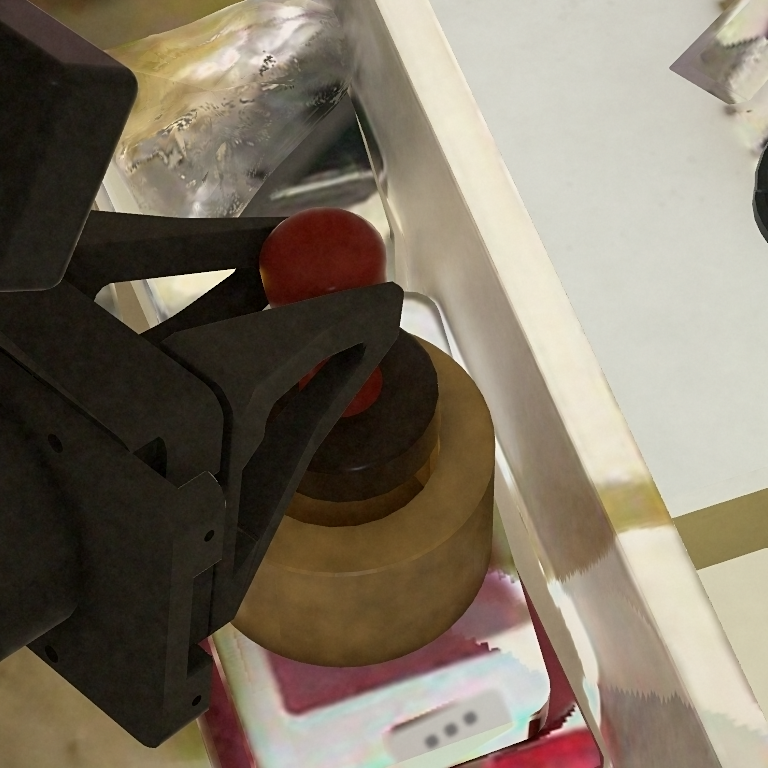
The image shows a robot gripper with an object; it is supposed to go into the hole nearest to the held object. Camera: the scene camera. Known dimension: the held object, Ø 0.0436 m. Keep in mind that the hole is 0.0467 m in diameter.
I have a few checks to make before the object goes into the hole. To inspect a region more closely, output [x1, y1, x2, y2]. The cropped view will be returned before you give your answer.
[60, 190, 530, 660]
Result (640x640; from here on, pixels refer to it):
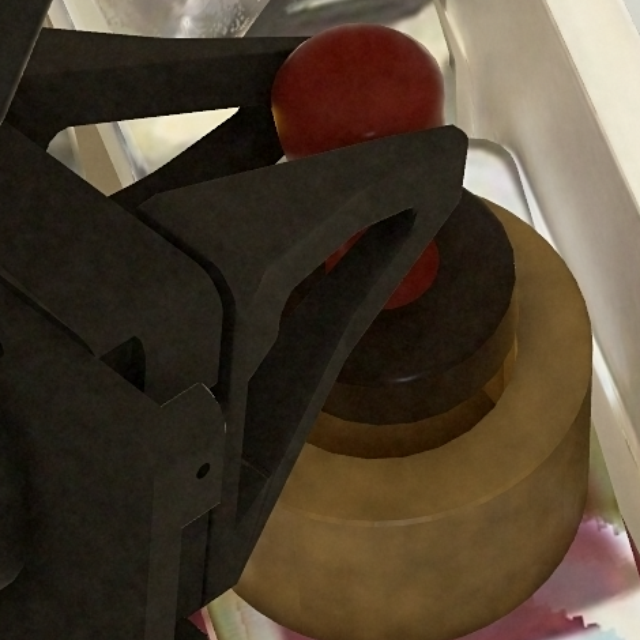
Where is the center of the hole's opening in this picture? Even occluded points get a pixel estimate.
(380, 343)
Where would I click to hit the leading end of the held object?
(390, 317)
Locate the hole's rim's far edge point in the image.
(374, 233)
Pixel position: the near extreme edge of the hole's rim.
(385, 459)
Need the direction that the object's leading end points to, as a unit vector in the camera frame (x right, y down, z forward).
[0.07, 0.55, 0.83]
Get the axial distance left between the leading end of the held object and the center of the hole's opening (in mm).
5.2
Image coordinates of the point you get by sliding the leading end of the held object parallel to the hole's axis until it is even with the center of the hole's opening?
(391, 334)
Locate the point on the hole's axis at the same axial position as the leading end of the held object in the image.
(379, 326)
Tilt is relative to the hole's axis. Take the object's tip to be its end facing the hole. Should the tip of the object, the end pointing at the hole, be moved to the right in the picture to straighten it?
No
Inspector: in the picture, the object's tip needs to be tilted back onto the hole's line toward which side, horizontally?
Left
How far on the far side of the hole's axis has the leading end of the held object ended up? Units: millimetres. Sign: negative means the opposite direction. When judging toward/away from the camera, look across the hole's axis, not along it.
1.7
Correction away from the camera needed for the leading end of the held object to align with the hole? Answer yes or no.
No
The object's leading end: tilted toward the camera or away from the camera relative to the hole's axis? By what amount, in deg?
2.5° away
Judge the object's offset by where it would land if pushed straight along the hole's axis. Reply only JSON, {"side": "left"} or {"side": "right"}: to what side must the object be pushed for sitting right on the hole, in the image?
{"side": "left"}
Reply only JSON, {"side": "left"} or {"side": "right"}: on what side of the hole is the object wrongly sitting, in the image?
{"side": "right"}
